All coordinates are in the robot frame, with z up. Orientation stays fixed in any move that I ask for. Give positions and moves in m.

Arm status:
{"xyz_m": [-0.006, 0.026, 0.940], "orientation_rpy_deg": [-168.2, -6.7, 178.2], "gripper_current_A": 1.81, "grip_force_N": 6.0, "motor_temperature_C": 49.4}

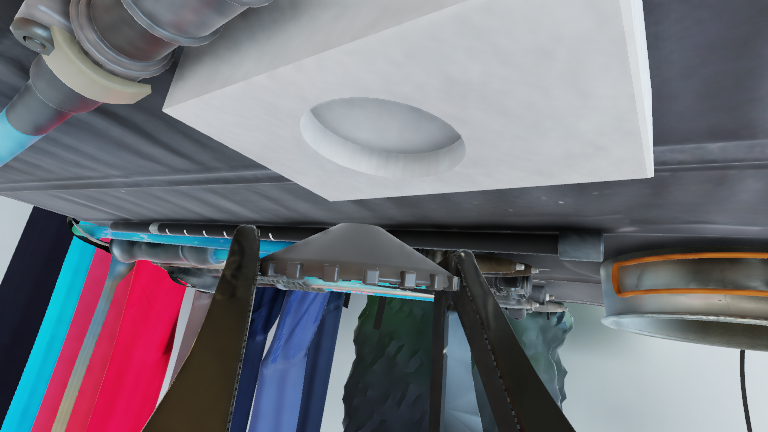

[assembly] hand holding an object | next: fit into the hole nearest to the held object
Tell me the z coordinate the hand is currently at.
0.940

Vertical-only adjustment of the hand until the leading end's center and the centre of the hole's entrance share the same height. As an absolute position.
[-0.006, 0.026, 0.915]

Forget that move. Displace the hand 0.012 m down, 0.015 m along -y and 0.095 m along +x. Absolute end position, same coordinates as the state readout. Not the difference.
[0.089, 0.011, 0.928]

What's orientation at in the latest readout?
[-168.2, -6.7, 178.2]
